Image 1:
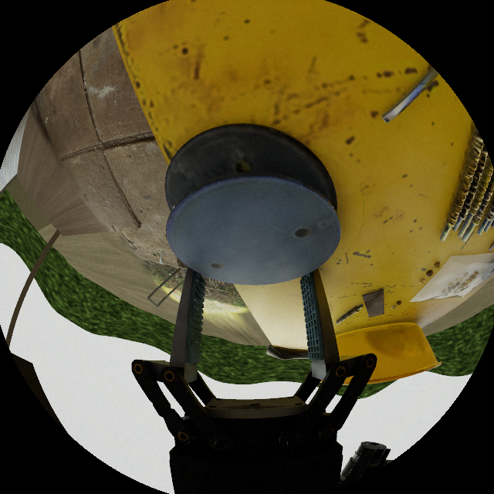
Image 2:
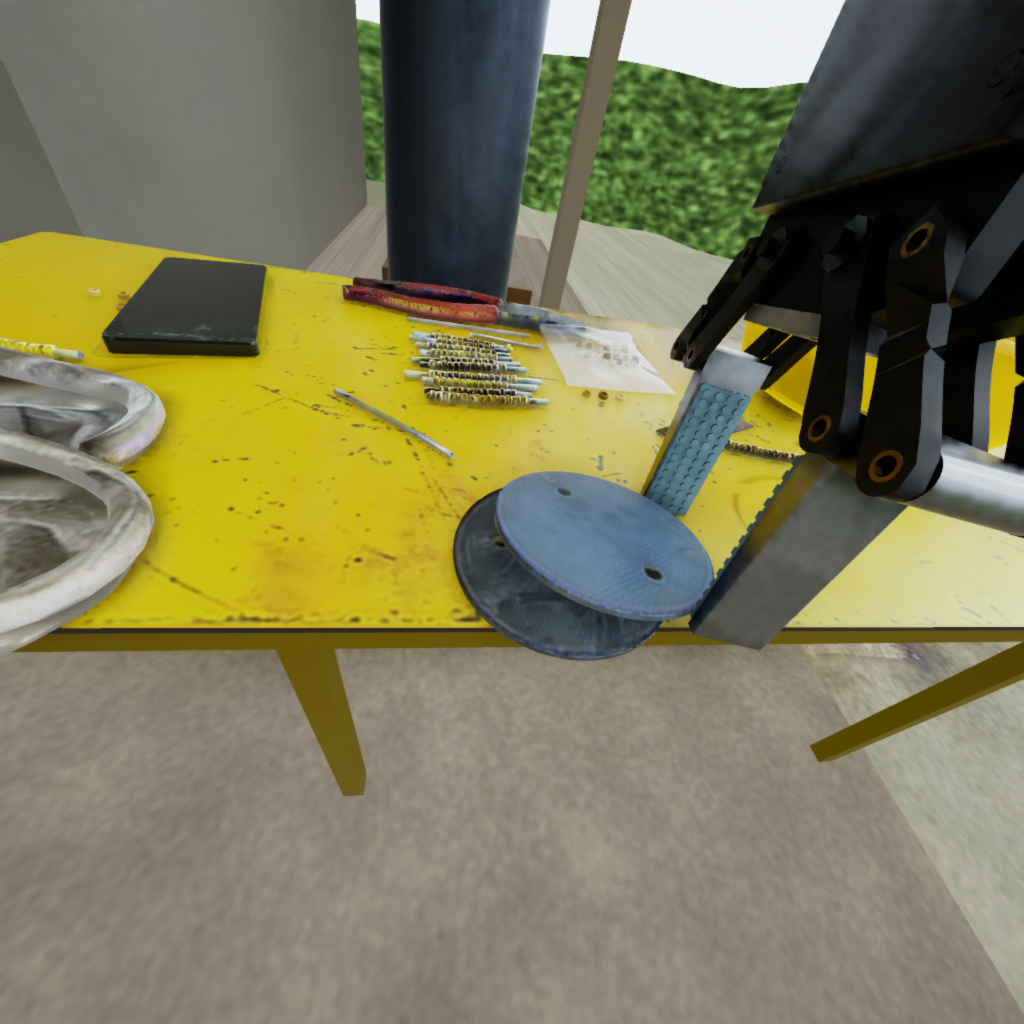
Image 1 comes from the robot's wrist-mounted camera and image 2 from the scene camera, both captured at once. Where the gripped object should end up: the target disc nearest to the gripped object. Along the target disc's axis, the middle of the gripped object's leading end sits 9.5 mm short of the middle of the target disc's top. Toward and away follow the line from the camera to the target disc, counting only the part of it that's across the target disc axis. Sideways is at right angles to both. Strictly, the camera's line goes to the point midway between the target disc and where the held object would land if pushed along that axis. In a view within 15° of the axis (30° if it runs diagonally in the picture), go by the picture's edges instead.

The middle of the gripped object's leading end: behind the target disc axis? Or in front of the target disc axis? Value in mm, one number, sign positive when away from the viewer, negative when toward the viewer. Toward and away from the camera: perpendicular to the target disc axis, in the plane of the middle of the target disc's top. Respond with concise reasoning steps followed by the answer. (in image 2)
Image 2: leading end at (601, 532), target disc at (563, 553)
Image 1: leading end at (253, 248), target disc at (245, 215)
Let g be the gap along the axis, d the offset away from image 2's camera, and s the offset to the right in image 2
s ≈ 10.6 mm
In image 2 it looks 13.2 mm out along the axis: 0.69 g + 0.72 d - 0.03 s = 13.2
In image 1 it looks 8.8 mm across the axis (right is positive): 1.0 d - 0.08 s = 8.8
Solving: g = 9.5 mm, d = 9.6 mm
Answer: 9.6
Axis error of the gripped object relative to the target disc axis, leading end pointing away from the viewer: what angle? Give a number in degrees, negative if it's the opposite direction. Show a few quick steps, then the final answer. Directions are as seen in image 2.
Leading end at (601, 532)
10 mm back along its center line: (611, 512)
If it were straight, that would be at (610, 515)
The difference has a component of 2.9 px away from the viewer
At about 1.63 px/mm, that's 2.9 / 1.63 = 1.8 mm
Its rear end leans asin(1.8 / 10) = 10° that way, so its leading end points toward the viewer
Answer: -10
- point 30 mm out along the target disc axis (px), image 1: (229, 266)
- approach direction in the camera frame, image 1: [0.19, -0.78, 0.60]
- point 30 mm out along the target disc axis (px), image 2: (585, 497)
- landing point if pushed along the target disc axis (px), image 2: (594, 548)
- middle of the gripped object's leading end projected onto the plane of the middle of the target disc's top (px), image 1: (256, 234)
